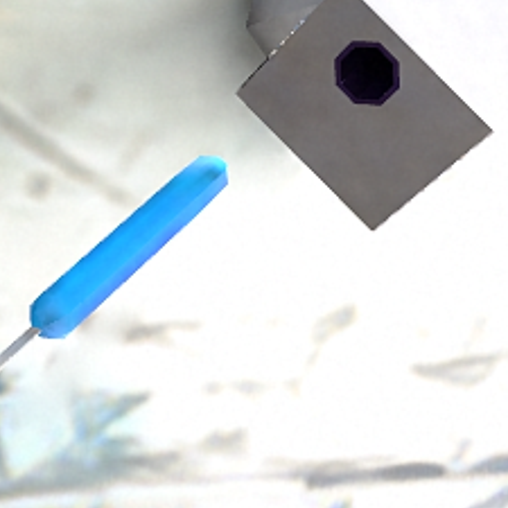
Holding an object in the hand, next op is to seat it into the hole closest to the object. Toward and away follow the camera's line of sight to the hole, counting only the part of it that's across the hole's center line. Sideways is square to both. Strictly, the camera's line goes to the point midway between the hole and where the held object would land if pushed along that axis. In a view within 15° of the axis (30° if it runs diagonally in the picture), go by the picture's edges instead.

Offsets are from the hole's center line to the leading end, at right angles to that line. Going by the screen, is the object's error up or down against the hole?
The error is up on the screen.
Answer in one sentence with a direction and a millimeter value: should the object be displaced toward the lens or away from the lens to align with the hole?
It should be displaced 5.4 mm toward the lens.
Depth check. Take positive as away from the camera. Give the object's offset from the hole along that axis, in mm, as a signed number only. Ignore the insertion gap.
+5.4
